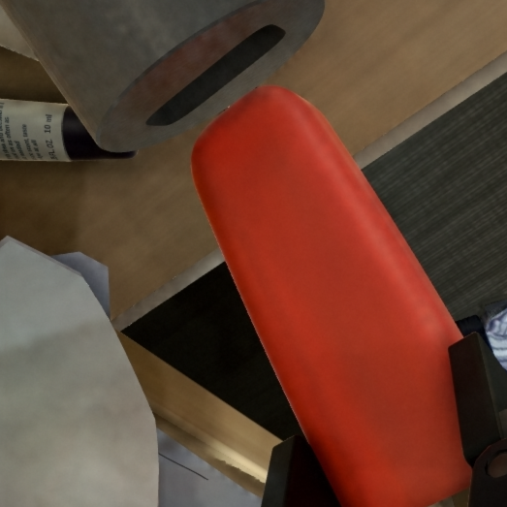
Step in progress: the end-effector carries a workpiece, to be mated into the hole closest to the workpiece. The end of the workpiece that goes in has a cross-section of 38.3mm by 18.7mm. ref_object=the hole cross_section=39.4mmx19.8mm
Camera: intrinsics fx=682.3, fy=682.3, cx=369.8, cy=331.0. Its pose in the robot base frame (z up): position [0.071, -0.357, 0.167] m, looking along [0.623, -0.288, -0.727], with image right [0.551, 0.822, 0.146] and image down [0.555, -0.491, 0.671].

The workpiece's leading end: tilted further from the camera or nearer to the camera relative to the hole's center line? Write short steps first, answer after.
If it were straight, the workpiece would be seen about 78° from end-on
It's seen about 61° from end-on
Its tail end leans 78 - 61 = 17° nearer to the camera, so its leading end points further from the camera
Final answer: Further

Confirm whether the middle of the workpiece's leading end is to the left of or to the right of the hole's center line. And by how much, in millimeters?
0.0 mm

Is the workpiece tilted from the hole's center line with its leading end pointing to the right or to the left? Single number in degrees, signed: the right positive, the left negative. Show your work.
Leading end at (237,111)
50 mm back along its center line: (328,282)
If it were straight, that would be at (347,277)
The difference has a component of 17.6 px to the left
At about 3.98 px/mm, that's 17.6 / 3.98 = 4.4 mm
Its tail end leans asin(4.4 / 50) = 5° that way, so its leading end points to the right
Final answer: +5

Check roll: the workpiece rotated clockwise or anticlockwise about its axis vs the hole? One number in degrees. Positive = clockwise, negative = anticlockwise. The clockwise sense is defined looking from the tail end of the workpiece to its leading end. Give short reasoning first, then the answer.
Across its leading end, its midline runs from (208,134) to (268,86)
Matched to the hole, that would run from (207,134) to (269,87)
So it's rolled about 2° anticlockwise
Final answer: -2

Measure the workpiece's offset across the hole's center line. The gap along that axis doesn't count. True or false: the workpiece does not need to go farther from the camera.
True

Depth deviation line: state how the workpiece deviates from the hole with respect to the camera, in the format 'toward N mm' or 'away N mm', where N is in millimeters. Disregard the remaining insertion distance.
away 6.1 mm

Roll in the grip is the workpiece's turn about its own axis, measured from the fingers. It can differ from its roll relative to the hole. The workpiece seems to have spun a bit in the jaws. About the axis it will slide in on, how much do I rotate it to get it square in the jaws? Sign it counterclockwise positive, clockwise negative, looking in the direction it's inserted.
-3°

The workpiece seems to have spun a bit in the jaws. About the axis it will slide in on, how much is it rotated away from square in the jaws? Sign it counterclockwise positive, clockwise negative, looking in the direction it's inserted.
3°

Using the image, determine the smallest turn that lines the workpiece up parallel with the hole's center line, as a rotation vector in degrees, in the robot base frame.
[0, 18, 0]

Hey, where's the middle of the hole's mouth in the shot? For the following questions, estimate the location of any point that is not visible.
(215,78)

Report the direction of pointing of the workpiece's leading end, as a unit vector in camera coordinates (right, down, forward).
[-0.47, -0.87, 0.14]

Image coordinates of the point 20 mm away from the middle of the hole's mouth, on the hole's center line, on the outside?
(263,150)

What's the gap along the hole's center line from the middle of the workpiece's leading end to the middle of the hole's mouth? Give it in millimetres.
7.7 mm

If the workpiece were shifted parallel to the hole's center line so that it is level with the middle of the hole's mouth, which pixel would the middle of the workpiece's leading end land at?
(219,84)
